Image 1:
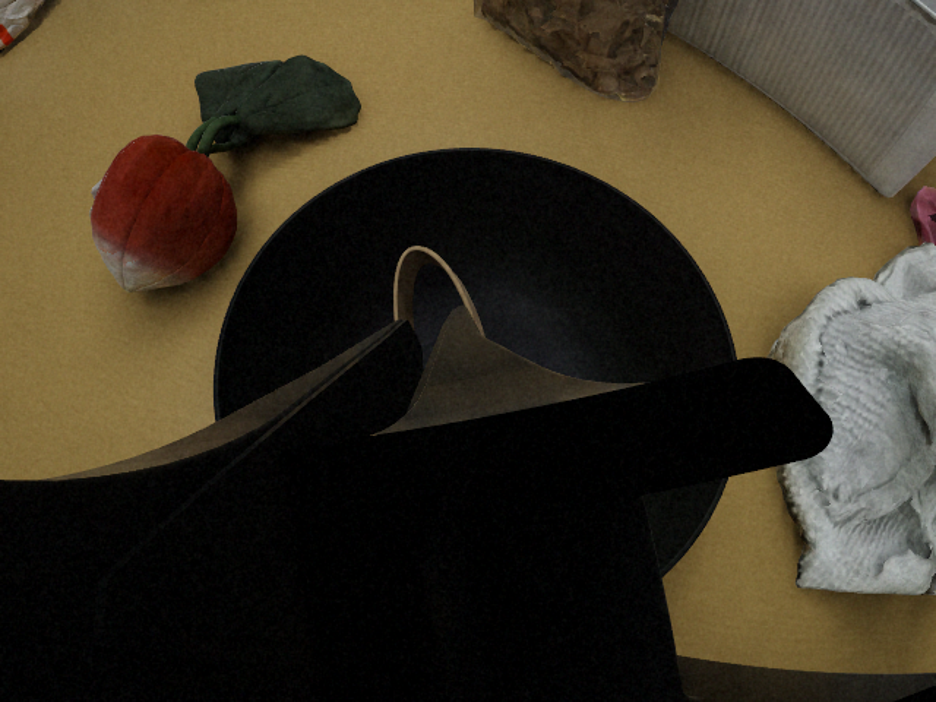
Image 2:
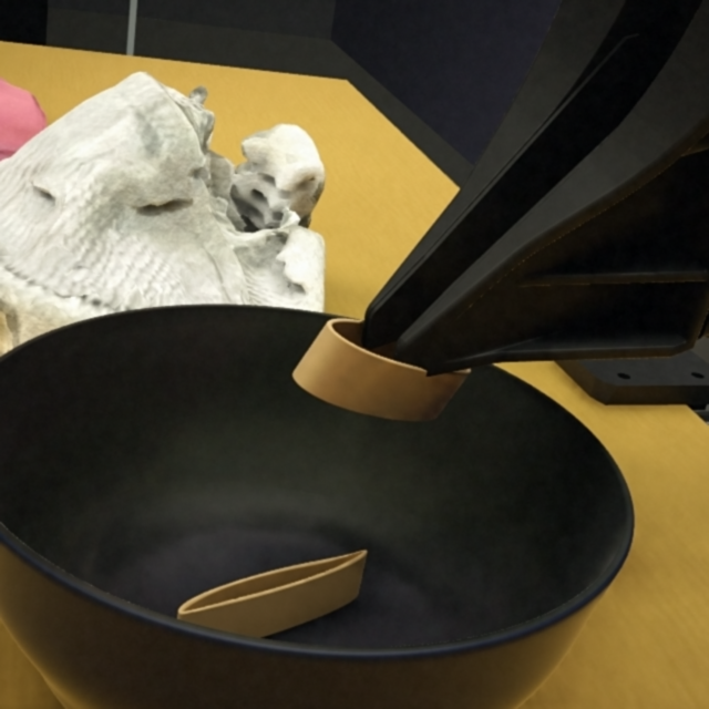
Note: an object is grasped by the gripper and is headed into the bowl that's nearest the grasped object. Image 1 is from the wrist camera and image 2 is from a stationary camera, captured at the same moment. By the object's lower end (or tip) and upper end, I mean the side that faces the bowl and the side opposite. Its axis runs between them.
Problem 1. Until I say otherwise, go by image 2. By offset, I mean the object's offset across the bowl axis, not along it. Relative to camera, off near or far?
Near

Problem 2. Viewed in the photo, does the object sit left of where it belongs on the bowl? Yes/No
No

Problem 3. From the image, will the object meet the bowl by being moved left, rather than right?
Yes

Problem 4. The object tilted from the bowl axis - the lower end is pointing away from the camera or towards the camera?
Towards

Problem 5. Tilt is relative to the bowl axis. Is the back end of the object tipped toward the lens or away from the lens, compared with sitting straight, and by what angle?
Away from the lens, 3°

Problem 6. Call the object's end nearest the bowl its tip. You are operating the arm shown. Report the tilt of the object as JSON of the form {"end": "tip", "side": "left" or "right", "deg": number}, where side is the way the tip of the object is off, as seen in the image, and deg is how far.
{"end": "tip", "side": "left", "deg": 24}

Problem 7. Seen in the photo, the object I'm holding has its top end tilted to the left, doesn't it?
No
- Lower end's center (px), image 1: x=452, y=357
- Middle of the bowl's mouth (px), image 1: x=485, y=344
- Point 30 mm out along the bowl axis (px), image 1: x=493, y=293
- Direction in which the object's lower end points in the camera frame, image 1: [0.13, 0.02, 0.99]
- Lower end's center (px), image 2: x=365, y=396
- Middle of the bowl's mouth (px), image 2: x=302, y=434
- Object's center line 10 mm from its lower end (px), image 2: x=388, y=365
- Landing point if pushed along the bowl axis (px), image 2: x=356, y=449
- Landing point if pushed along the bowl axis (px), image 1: x=452, y=377
